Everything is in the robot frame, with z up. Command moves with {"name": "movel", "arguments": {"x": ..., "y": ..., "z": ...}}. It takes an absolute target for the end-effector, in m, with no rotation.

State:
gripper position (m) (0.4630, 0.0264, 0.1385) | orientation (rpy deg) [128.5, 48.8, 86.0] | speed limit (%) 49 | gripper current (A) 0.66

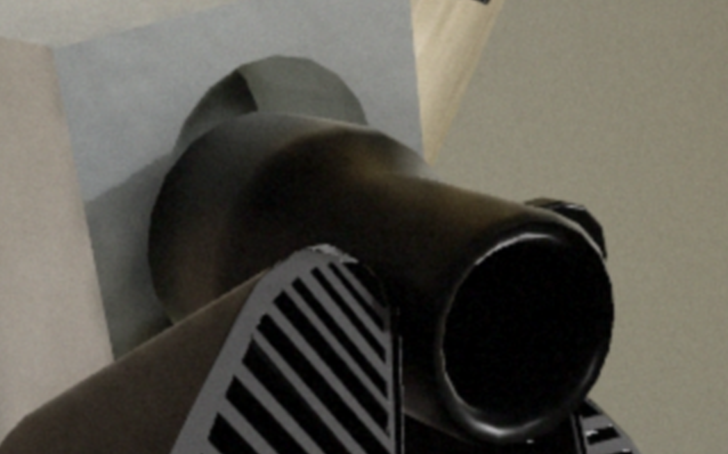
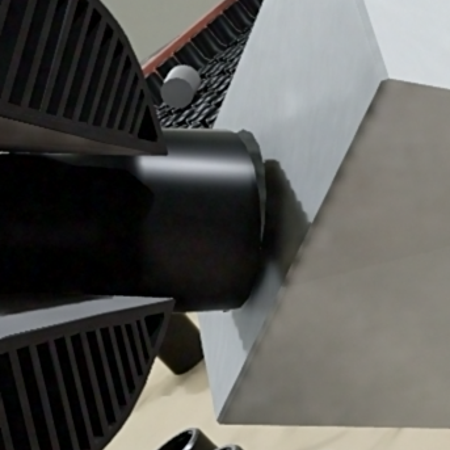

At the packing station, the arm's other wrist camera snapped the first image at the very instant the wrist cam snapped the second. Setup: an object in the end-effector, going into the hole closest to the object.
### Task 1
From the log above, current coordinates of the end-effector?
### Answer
(0.4630, 0.0264, 0.1385)

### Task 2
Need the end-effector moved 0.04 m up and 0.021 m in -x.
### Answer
{"name": "movel", "arguments": {"x": 0.4420, "y": 0.0264, "z": 0.1785}}
